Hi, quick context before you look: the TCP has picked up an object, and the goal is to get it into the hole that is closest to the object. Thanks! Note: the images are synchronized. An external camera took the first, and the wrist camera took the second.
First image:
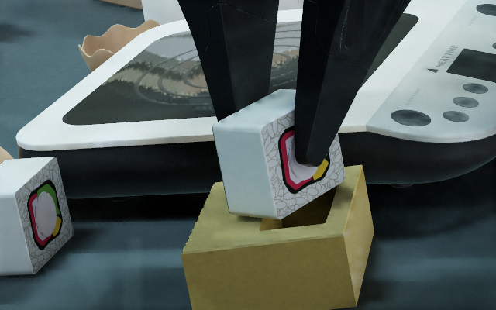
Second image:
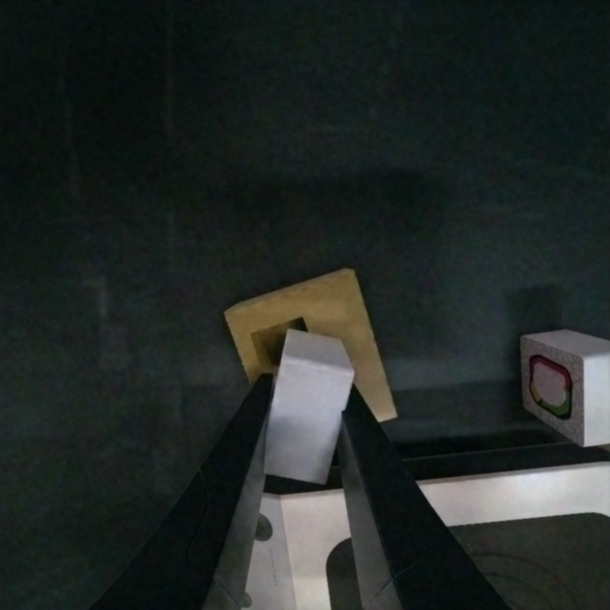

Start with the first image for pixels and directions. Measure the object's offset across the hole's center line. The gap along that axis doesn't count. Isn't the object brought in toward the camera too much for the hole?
No
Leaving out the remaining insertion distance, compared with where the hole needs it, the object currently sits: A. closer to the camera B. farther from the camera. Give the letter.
B
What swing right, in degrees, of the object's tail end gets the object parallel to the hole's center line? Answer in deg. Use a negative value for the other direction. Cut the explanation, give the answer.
0
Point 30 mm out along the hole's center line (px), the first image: [282, 116]
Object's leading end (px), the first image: [288, 198]
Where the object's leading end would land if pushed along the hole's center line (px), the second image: [304, 376]
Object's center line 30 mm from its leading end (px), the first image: [271, 109]
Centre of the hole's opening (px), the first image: [299, 205]
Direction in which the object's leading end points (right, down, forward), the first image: [0.18, 0.94, 0.30]
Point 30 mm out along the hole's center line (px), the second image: [286, 410]
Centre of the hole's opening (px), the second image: [291, 369]
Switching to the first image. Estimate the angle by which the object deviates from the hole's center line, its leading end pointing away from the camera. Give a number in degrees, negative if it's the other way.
-1
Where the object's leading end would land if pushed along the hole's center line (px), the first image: [289, 202]
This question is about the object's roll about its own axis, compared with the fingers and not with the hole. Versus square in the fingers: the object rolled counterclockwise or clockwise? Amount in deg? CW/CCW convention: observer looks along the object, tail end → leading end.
Clockwise, 12°
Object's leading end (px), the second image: [304, 377]
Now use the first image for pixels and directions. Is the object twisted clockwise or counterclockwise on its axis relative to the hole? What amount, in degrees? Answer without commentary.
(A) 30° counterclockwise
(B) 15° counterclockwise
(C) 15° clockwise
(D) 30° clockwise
D
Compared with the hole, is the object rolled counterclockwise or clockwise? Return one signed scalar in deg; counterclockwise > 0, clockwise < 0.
-30
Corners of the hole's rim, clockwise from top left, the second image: [248, 333], [303, 316], [332, 404], [280, 420]
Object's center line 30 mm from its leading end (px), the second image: [304, 423]
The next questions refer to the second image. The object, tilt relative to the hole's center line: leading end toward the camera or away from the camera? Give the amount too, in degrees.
Toward, 1°
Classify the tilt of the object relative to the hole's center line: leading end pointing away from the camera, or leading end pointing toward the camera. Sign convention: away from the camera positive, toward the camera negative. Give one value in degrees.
-1
